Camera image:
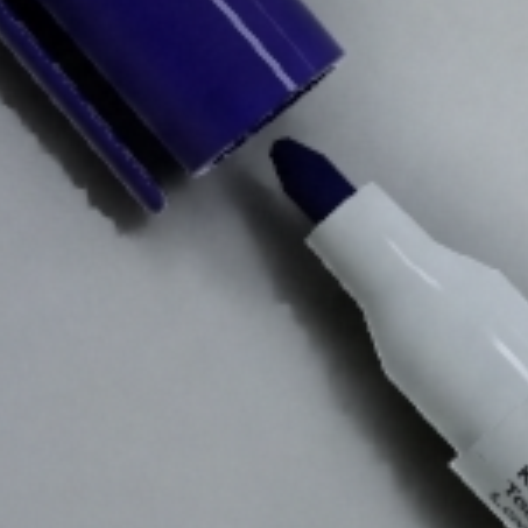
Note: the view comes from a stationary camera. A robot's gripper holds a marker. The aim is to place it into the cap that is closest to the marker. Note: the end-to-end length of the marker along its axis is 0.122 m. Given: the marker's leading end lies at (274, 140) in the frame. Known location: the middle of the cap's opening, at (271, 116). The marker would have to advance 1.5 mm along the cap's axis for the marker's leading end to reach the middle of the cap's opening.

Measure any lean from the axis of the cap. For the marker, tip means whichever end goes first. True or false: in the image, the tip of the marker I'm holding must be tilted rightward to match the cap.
True
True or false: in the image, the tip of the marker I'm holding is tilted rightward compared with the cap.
False
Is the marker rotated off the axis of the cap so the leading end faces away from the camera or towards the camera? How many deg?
5 deg away
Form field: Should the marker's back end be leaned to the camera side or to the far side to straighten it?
The back end should be leaned 5° to the far side.
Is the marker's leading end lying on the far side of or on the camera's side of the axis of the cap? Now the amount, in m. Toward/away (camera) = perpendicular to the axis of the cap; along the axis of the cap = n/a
Can't tell exactly from this view: somewhere between 0.0130 m to the camera's side and 0.0150 m to the far side. A closer look or another angle would help.
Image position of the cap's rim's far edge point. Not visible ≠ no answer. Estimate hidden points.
(273, 119)
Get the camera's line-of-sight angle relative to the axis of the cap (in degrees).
88
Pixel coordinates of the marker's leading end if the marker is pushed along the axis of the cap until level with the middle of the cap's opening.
(261, 125)
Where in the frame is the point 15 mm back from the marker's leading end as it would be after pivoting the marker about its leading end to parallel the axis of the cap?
(398, 285)
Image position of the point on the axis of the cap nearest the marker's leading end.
(284, 131)
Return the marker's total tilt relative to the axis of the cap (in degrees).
5
